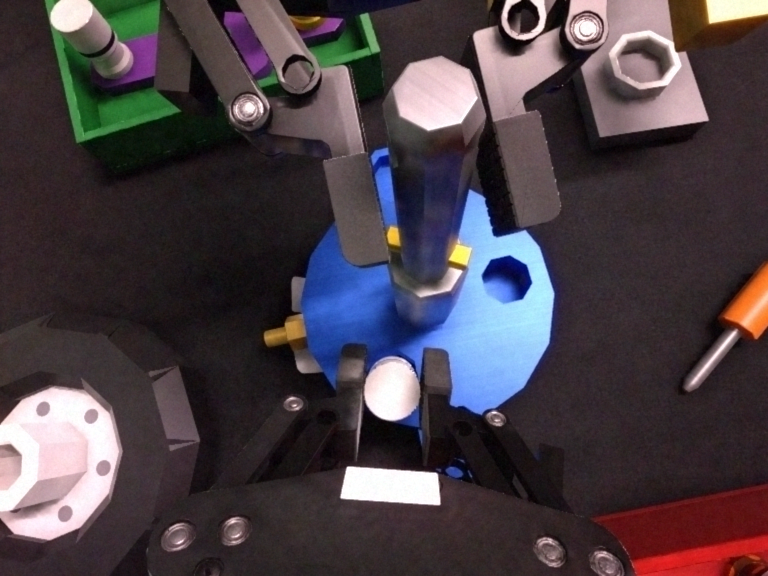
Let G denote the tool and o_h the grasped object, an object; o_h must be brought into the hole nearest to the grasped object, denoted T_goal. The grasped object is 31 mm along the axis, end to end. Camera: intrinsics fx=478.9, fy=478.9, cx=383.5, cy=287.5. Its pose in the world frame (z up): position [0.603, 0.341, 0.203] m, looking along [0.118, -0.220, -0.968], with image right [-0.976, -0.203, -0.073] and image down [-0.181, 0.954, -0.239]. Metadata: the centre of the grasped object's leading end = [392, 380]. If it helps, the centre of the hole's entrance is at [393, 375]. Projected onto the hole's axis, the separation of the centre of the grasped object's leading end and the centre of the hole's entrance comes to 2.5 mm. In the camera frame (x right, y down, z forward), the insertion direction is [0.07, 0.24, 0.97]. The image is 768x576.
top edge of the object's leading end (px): [392, 356]
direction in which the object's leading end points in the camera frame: [0.02, 0.08, 1.00]
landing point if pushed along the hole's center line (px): [392, 380]
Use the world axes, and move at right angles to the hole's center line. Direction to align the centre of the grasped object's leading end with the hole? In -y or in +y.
-y
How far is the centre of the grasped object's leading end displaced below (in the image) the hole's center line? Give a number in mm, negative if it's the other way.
1.8
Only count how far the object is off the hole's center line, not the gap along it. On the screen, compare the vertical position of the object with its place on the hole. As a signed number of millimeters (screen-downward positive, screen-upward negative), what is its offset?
+1.8 mm
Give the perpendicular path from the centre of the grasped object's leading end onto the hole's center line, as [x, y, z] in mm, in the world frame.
[0.2, -1.8, 0.0]
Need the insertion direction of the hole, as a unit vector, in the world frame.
[0.00, 0.00, -1.00]
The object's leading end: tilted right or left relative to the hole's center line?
left
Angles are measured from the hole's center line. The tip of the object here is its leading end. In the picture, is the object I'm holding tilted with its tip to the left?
Yes
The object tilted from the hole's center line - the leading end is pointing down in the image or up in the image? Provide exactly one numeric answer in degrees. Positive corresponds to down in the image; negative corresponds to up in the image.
-9
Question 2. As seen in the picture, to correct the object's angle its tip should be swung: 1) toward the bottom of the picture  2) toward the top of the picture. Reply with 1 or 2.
1
